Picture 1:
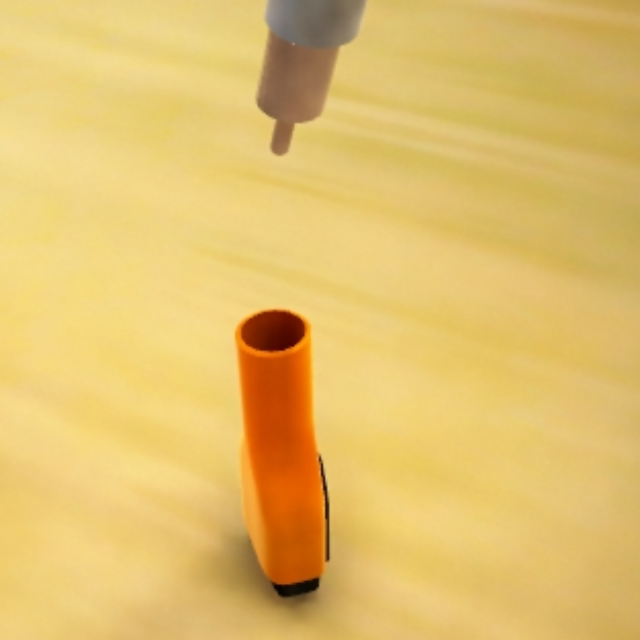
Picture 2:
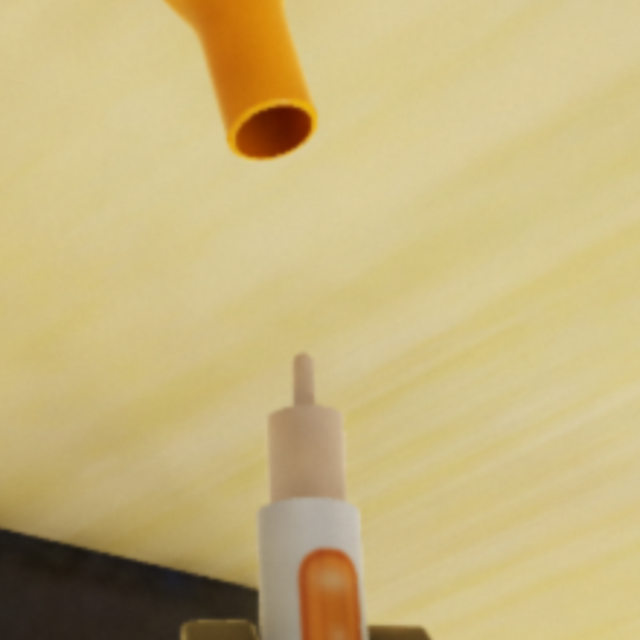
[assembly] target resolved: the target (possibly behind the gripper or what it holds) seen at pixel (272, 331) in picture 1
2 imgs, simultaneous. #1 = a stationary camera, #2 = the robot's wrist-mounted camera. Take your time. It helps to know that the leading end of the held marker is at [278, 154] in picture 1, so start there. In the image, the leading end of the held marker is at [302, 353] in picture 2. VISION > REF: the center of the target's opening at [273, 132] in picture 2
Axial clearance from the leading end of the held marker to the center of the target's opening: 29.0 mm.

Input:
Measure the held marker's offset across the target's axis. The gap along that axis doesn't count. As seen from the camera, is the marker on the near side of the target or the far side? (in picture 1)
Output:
near
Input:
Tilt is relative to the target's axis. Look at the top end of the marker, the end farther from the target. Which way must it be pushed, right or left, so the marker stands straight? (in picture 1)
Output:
Left
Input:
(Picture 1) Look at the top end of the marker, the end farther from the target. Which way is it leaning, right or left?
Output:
Right
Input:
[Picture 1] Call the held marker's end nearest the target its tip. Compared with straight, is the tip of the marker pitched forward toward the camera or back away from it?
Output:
The tip is pitched back away from the camera.
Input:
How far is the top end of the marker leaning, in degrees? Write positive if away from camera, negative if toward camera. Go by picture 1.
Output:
-7°
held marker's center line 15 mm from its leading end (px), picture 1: [302, 41]
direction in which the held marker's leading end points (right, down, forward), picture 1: [-0.03, 0.58, 0.81]
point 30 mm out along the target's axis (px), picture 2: [337, 351]
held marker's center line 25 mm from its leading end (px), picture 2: [310, 582]
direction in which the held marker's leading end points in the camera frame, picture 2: [0.03, -0.95, 0.32]
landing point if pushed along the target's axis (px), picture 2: [243, 141]
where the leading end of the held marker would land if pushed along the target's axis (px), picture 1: [286, 344]
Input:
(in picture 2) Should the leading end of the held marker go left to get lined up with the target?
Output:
no
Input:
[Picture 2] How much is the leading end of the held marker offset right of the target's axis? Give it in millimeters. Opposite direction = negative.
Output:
-3
